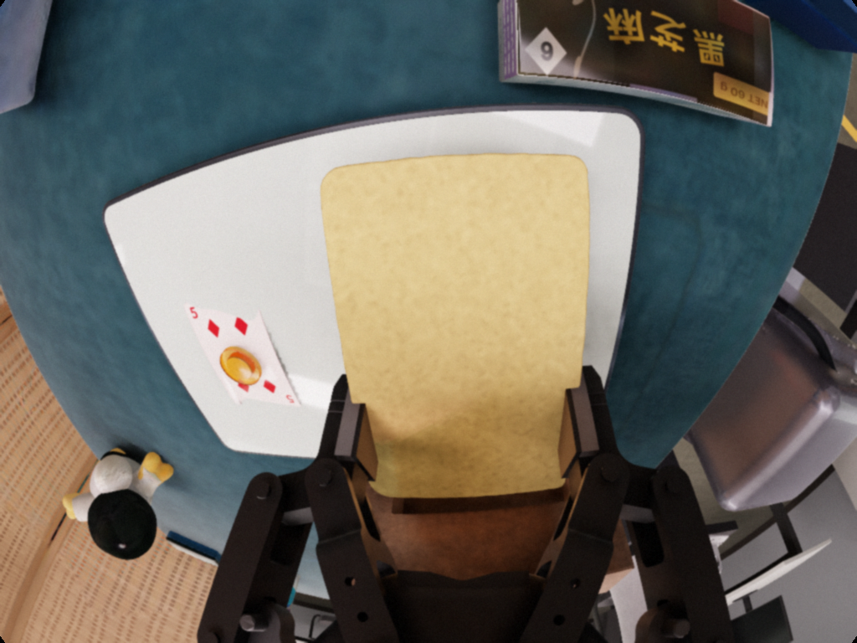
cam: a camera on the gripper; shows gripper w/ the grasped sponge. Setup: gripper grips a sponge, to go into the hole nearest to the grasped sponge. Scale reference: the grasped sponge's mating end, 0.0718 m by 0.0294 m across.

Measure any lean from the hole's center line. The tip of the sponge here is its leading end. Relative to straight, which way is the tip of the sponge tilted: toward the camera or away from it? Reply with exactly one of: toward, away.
toward
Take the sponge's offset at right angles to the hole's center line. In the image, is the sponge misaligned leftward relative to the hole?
Yes
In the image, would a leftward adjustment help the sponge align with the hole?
No
